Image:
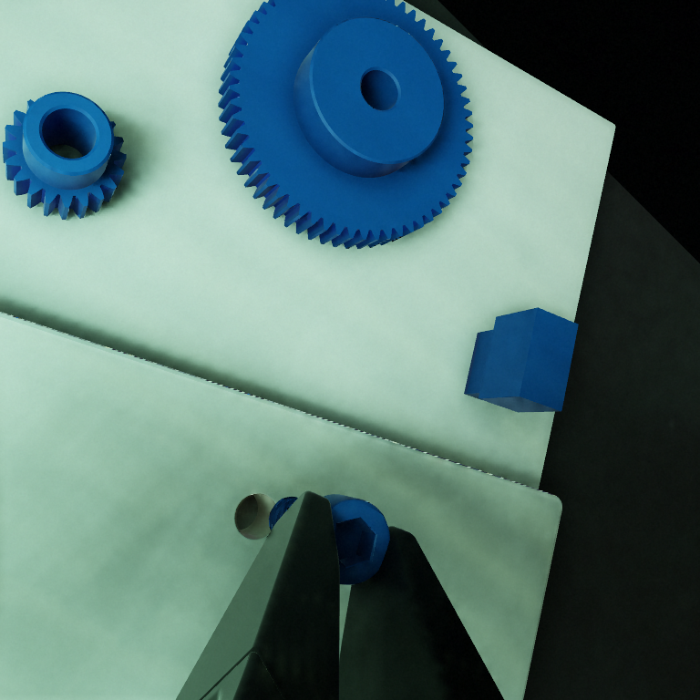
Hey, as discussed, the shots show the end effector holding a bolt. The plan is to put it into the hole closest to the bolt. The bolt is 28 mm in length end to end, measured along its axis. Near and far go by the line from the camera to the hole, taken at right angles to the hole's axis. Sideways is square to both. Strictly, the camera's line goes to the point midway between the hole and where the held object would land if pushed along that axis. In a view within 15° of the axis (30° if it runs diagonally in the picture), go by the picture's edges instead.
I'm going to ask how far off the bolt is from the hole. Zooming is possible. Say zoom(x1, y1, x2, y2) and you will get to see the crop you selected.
zoom(150, 400, 350, 600)
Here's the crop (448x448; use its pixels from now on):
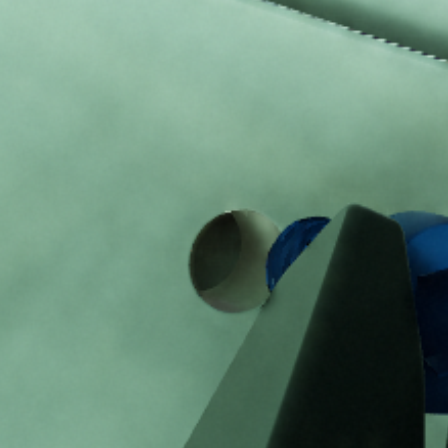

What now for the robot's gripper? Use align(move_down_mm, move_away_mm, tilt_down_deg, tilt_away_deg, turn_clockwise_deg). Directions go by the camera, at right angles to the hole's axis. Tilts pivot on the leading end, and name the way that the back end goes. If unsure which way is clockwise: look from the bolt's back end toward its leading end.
align(1.6, -0.6, 0, -1, 0)
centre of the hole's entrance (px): x=239, y=261
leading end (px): x=310, y=265
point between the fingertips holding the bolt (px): x=409, y=285
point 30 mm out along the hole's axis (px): x=360, y=307
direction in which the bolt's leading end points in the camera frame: [-0.42, 0.08, 0.91]
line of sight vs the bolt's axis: 21°
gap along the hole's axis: 15.8 mm
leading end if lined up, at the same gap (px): x=296, y=283
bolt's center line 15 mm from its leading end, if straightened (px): x=378, y=289
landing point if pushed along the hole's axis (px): x=251, y=245
